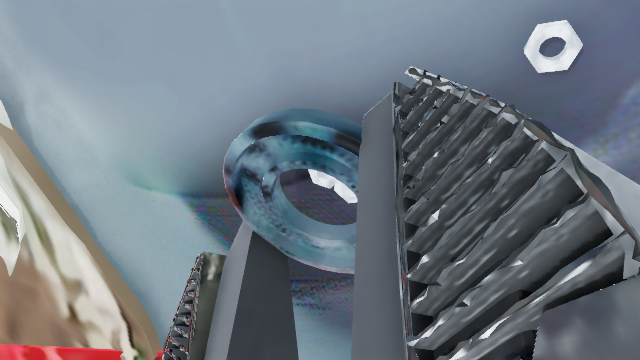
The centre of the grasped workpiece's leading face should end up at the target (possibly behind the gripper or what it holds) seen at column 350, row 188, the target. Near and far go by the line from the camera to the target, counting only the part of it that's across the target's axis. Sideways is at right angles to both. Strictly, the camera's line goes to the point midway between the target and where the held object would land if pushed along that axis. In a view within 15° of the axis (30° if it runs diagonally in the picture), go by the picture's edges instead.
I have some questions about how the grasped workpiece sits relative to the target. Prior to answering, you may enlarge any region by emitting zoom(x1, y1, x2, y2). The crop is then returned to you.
zoom(150, 70, 420, 340)
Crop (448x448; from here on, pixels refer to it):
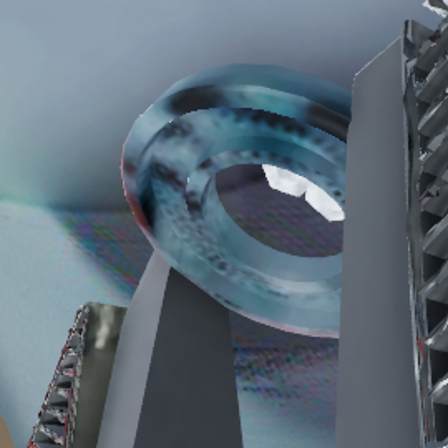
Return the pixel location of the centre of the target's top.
(333, 197)
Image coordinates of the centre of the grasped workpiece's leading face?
(287, 202)
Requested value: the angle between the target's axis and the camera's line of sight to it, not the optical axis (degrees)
36°
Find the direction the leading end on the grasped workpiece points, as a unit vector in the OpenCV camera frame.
[0.34, -0.66, 0.67]
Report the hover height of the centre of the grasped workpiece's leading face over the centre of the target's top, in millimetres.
7.2 mm
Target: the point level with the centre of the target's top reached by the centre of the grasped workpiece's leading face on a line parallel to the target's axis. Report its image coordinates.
(304, 178)
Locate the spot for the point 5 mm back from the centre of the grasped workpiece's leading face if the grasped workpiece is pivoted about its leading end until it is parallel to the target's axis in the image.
(275, 221)
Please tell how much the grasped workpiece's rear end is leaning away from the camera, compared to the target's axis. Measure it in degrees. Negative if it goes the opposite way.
11
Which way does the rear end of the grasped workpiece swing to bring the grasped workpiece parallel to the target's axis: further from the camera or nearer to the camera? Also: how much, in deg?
Nearer, 11°
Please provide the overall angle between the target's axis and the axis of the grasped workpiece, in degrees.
12°
